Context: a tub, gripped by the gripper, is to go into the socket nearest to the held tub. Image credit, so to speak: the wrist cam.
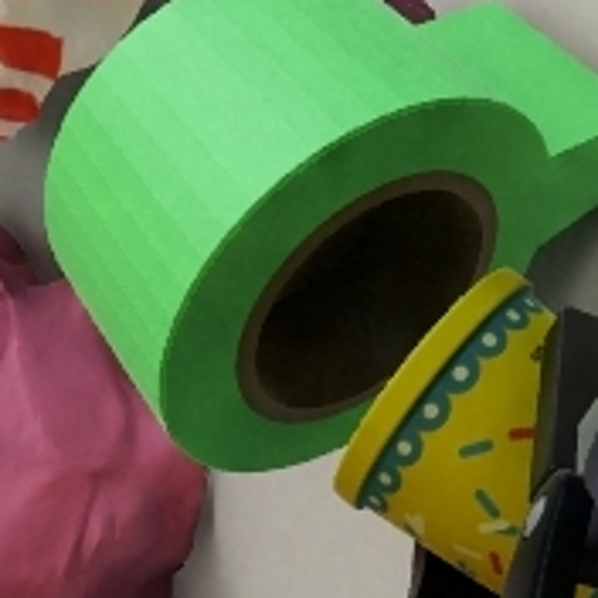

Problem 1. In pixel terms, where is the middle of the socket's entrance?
(374, 305)
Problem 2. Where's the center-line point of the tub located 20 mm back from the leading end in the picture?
(520, 456)
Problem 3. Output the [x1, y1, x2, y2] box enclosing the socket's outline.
[256, 189, 481, 408]
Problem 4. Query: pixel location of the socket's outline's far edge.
(417, 353)
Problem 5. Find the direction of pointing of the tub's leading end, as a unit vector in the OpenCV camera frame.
[-0.79, -0.60, 0.17]
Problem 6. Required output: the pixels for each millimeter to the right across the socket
5.8
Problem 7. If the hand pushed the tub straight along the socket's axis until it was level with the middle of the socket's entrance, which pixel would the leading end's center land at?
(363, 315)
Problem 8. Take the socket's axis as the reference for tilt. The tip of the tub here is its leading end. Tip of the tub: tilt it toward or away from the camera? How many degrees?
Away, 16°
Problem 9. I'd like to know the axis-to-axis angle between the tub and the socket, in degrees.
18 degrees
